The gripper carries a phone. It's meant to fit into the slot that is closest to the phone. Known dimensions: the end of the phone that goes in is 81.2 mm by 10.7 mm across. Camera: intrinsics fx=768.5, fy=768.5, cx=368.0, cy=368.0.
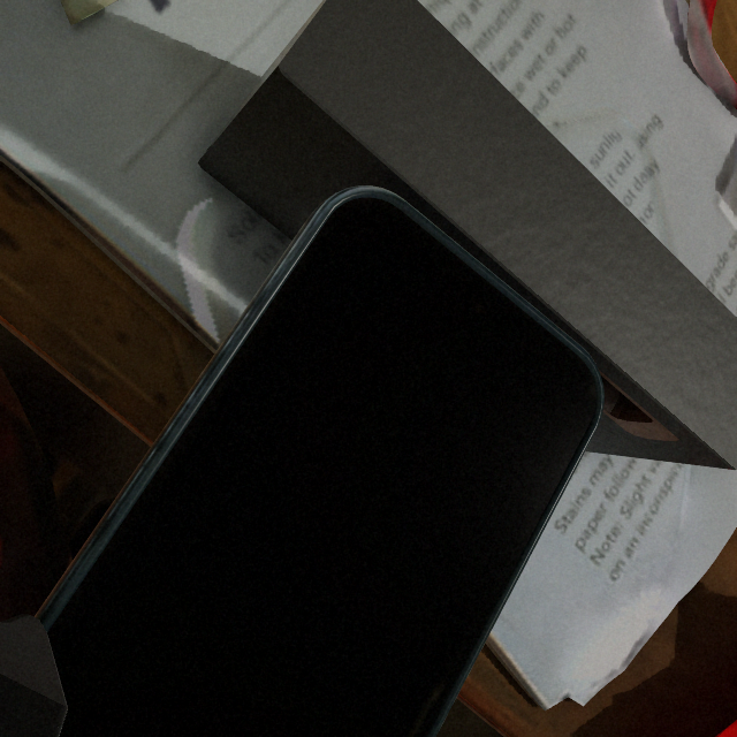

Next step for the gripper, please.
Turn the phone 3° clockwise, as seen from its tail end. Shift the phone 14.3 mm to the right and 22.6 mm further from the camera. Then push it straight in.
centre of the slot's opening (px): [528, 330]
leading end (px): [488, 277]
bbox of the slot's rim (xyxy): [400, 220, 648, 422]
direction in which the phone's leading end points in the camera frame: [0.51, -0.82, 0.24]
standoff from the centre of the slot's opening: 3.2 mm
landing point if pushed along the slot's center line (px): [495, 266]
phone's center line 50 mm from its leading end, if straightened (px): [375, 469]
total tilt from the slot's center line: 0°
